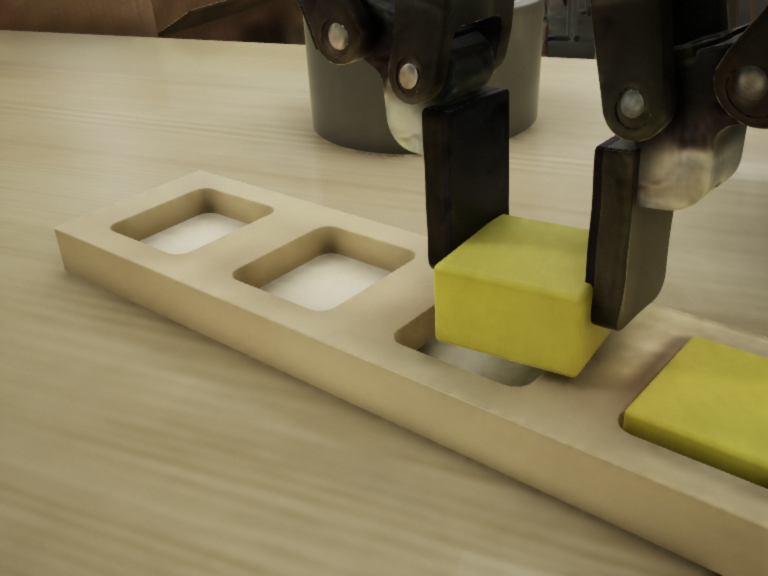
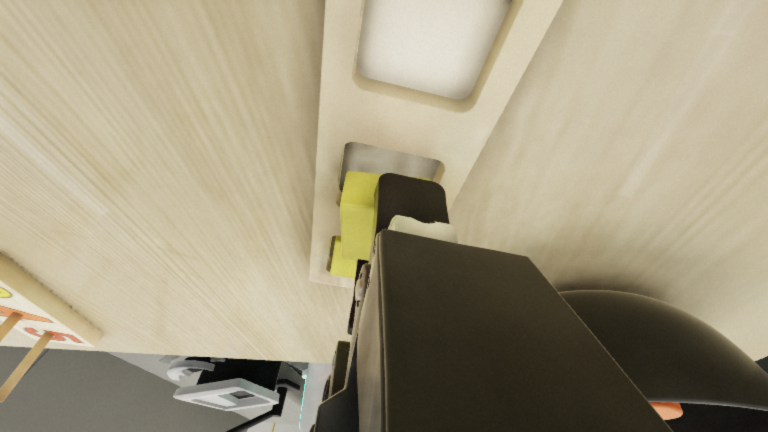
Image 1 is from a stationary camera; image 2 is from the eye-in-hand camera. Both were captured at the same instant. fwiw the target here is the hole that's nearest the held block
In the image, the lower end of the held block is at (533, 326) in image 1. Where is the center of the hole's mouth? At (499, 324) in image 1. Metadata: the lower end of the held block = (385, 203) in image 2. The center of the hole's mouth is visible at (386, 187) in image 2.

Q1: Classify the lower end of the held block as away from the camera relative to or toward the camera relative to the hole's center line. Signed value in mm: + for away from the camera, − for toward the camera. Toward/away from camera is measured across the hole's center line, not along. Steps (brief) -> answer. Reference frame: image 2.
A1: Image 2: leading end at (385, 203), hole at (386, 187)
Image 1: leading end at (533, 326), hole at (499, 324)
Let g be the gap along the axis, d the offset away from image 2's camera, and s the offset to the right in image 2
s ≈ 0.3 mm
In image 2 it looks 6.5 mm out along the axis: 0.68 g + 0.74 d = 6.5
In image 1 it looks -0.2 mm out along the axis: 0.85 g - 0.21 d + 0.47 s = -0.2
Solving: g = 1.4 mm, d = 7.5 mm
Answer: 7.5
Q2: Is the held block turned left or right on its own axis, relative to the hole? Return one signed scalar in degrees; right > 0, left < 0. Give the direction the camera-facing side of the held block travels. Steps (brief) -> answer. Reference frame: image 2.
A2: Across its leading end, its midline runs from (346, 200) to (424, 207)
Matched to the hole, that would run from (347, 196) to (423, 210)
So it's rolled about 7° left
Answer: -7
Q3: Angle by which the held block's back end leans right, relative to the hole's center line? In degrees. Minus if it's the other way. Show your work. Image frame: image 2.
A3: Leading end at (385, 203)
10 mm back along its center line: (384, 223)
If it were straight, that would be at (384, 223)
The difference has a component of 0.6 px right
At about 2.72 px/mm, that's 0.6 / 2.72 = 0.2 mm
Its back end leans asin(0.2 / 10) = 1° that way, so its leading end points left
Answer: 1
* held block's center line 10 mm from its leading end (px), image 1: (534, 283)
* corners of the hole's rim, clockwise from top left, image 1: (385, 338), (481, 271), (610, 311), (522, 391)
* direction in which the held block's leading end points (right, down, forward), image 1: [0.05, 0.89, 0.46]
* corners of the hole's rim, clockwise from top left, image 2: (343, 139), (448, 162), (420, 224), (334, 207)
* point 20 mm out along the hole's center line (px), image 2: (382, 227)
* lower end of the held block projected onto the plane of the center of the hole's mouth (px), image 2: (386, 201)
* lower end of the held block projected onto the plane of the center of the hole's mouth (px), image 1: (532, 331)
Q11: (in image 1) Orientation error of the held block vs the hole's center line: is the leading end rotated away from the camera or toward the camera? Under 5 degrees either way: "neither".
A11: neither
